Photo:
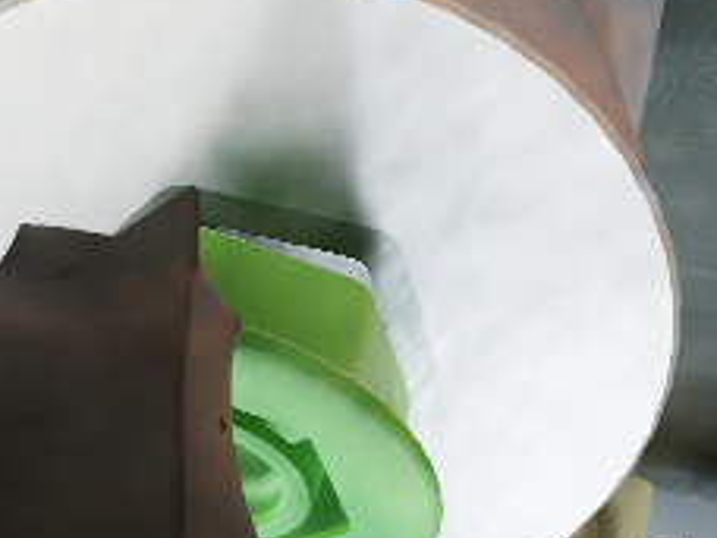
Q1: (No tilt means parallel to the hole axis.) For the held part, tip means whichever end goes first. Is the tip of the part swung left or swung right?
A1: It's swung right.

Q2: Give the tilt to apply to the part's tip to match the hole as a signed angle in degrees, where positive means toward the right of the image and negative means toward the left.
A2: -9°

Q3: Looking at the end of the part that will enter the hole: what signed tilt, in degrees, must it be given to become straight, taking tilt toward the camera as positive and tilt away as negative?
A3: -15°

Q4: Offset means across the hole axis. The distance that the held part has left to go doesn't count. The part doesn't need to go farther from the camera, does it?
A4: Yes, it does.
